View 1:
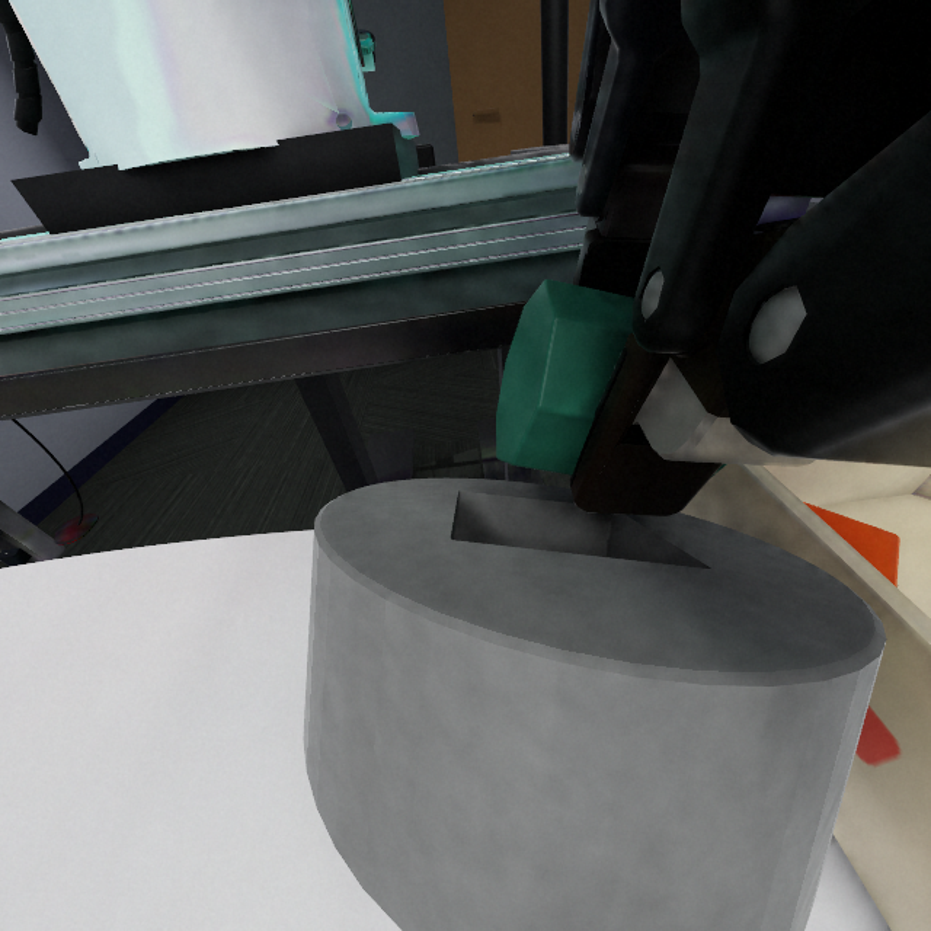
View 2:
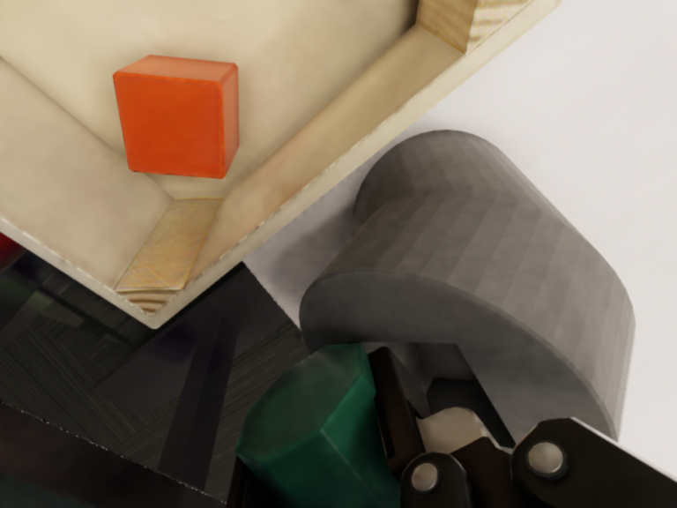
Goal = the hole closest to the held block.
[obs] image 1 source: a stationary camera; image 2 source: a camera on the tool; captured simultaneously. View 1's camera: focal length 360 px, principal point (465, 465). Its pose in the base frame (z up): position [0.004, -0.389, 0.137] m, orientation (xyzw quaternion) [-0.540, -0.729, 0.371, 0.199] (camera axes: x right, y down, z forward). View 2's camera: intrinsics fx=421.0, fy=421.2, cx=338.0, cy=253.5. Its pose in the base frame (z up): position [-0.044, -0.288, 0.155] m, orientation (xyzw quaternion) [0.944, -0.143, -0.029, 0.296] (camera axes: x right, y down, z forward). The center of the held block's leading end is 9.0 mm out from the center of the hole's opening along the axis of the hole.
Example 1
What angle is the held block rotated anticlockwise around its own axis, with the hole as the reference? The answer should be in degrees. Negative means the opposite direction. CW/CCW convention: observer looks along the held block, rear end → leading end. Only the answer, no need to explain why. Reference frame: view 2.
+7
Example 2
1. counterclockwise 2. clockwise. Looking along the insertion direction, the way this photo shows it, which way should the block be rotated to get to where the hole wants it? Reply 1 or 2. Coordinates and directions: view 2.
2
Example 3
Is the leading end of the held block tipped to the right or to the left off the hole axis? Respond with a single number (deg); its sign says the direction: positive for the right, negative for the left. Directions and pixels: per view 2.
+5
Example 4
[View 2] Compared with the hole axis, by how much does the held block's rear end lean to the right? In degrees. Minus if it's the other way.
-5
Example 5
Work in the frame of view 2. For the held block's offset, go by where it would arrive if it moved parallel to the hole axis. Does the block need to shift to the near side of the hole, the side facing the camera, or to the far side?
far
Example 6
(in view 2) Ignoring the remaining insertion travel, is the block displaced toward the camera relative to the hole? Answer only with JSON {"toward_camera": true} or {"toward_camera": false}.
{"toward_camera": true}
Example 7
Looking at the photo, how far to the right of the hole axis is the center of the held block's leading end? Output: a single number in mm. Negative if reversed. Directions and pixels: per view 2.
-10.9
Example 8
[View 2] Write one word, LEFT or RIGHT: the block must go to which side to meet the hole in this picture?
RIGHT
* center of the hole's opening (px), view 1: (552, 519)
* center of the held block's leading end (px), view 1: (587, 476)
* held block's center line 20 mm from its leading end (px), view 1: (604, 388)
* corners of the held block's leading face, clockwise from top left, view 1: (495, 459), (644, 484), (696, 497), (511, 466)
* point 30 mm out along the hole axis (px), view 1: (573, 374)
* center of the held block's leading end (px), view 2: (381, 396)
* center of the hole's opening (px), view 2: (427, 392)
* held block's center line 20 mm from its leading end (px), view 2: (339, 455)
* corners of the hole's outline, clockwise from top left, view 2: (345, 340), (455, 343), (521, 451), (408, 427)
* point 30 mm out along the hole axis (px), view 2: (379, 489)
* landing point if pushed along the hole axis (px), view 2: (395, 371)
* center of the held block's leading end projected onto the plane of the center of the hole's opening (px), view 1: (581, 514)
